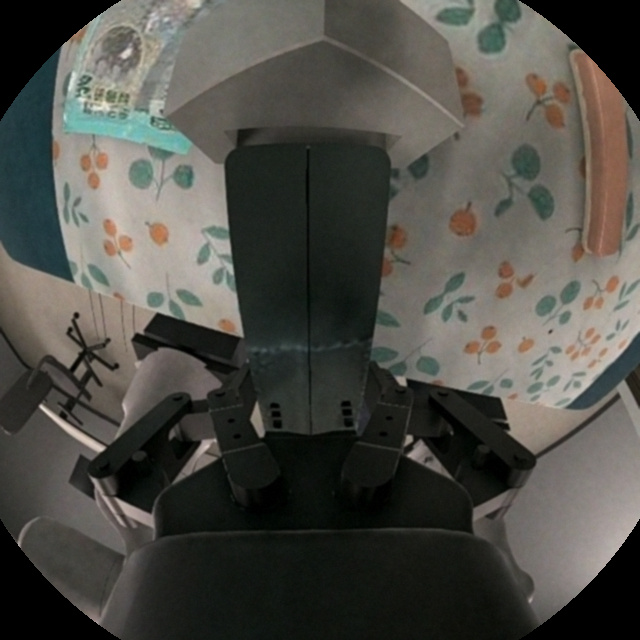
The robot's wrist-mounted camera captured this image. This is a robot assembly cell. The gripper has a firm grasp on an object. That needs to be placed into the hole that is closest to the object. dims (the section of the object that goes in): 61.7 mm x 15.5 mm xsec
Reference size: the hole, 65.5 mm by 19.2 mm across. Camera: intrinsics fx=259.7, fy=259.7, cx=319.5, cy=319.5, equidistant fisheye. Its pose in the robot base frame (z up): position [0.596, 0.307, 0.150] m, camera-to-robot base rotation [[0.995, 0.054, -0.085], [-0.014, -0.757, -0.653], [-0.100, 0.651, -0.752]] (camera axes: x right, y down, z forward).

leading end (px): [307, 144]
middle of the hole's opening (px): [312, 137]
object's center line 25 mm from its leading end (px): [307, 205]
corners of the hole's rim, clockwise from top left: [223, 130], [402, 136], [387, 152], [235, 148]
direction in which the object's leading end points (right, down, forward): [0.01, -0.85, -0.52]
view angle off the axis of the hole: 65°
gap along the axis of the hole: 4 mm
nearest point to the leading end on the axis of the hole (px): [312, 145]
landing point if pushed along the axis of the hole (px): [308, 136]

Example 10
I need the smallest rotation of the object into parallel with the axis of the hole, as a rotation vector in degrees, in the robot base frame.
[-16, 0, 1]

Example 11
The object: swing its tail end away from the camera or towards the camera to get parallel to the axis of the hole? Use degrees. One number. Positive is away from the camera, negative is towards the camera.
-16

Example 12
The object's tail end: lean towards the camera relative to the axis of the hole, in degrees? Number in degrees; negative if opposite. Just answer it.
-16

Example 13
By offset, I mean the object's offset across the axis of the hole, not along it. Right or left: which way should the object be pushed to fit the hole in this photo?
It should be pushed to the right.

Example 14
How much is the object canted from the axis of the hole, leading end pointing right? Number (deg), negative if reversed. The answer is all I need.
-1

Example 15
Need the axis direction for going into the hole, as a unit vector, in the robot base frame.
[-0.01, 0.90, -0.43]

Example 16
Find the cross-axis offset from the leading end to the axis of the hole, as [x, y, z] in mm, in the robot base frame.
[1.8, -0.2, -0.4]

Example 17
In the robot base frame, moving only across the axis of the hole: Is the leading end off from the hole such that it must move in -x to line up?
no

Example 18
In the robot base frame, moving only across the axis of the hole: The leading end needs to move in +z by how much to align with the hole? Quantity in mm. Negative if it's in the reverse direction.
0

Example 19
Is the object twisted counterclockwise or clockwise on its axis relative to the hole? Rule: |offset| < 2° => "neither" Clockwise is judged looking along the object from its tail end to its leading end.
neither

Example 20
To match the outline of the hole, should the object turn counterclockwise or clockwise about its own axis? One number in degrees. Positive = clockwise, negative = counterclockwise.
0
